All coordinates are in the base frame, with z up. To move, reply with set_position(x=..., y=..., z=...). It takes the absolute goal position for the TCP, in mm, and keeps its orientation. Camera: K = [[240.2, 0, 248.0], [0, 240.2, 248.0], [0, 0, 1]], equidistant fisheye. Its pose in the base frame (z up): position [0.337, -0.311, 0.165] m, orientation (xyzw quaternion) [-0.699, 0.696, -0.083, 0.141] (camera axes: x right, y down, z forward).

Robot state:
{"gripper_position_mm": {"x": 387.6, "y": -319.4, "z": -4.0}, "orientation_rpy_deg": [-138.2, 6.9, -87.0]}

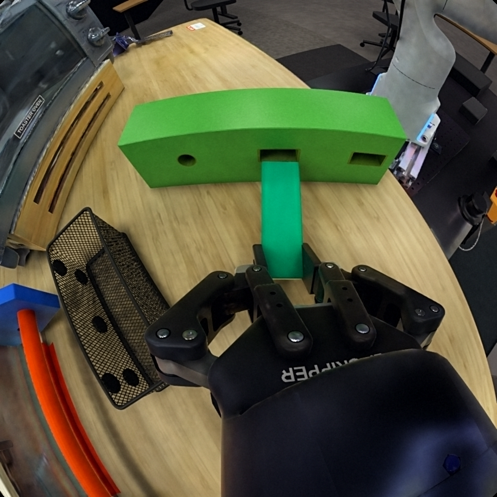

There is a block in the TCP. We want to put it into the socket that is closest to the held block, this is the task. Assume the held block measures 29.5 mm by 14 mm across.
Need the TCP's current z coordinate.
-4.0
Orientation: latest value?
[-138.2, 6.9, -87.0]
